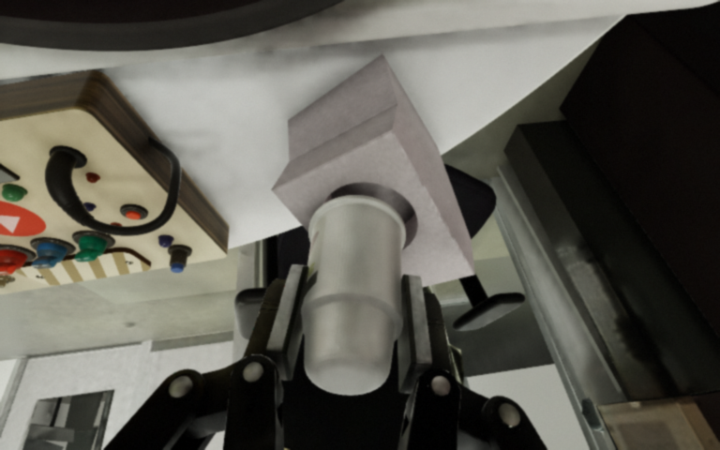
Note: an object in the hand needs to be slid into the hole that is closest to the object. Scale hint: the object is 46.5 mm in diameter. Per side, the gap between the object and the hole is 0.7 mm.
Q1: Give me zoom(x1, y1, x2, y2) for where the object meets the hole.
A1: zoom(200, 120, 510, 430)
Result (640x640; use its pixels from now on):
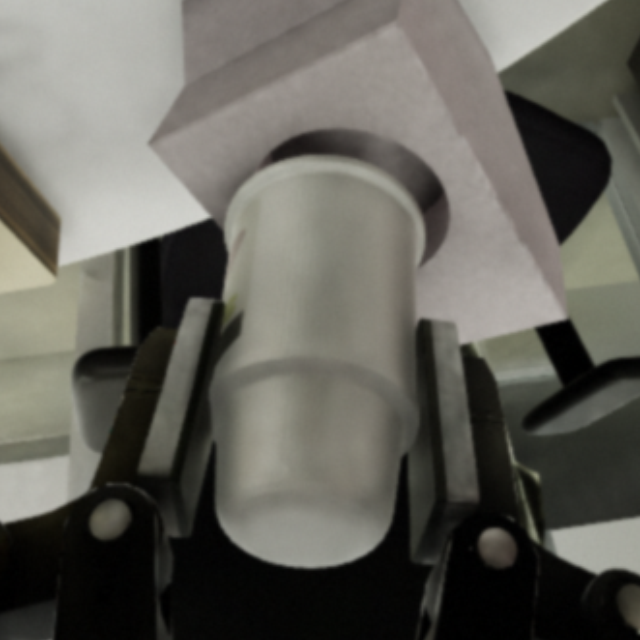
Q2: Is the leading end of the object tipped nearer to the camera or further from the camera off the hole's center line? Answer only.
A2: further
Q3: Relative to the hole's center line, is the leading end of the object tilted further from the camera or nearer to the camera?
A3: further
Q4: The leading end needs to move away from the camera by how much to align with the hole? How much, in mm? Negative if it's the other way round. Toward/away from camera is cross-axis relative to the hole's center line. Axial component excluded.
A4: -2.9
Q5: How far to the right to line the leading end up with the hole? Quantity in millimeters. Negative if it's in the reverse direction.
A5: 4.1
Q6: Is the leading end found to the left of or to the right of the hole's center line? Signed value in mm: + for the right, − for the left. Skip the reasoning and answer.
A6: -4.1
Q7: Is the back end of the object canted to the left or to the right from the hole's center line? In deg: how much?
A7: 7° right
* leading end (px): [324, 235]
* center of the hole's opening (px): [348, 212]
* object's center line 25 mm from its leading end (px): [318, 315]
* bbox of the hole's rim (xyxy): [250, 128, 449, 282]
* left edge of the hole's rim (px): [250, 189]
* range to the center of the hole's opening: 16.4 cm
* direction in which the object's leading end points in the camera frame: [0.04, -0.64, 0.77]
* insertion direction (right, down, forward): [0.17, -0.65, 0.74]
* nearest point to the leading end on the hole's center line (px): [344, 230]
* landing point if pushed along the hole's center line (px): [329, 217]
